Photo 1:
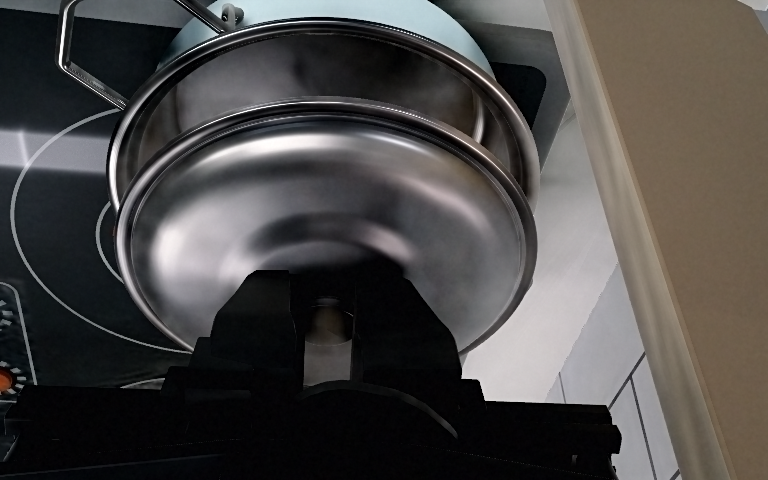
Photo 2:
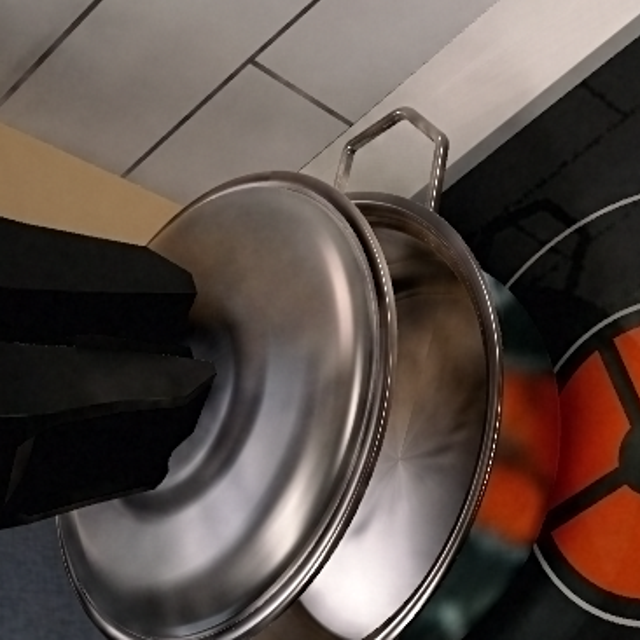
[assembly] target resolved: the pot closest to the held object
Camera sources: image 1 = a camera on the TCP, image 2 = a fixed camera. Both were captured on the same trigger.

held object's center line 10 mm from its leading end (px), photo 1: [327, 297]
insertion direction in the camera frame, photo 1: [-0.03, -0.73, 0.68]
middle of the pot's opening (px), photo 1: [326, 203]
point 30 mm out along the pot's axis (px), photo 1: [324, 303]
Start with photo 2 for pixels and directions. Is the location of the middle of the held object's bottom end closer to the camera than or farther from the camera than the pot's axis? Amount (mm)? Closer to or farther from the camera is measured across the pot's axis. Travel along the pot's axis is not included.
1.1 mm farther
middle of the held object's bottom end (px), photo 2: [213, 402]
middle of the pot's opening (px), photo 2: [293, 426]
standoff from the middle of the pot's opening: 19.2 mm
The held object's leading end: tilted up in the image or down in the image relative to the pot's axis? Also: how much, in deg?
1° up
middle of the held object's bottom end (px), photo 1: [328, 262]
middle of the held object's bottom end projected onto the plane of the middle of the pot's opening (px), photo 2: [290, 427]
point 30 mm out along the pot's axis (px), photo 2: [169, 387]
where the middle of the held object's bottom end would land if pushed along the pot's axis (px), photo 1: [329, 200]
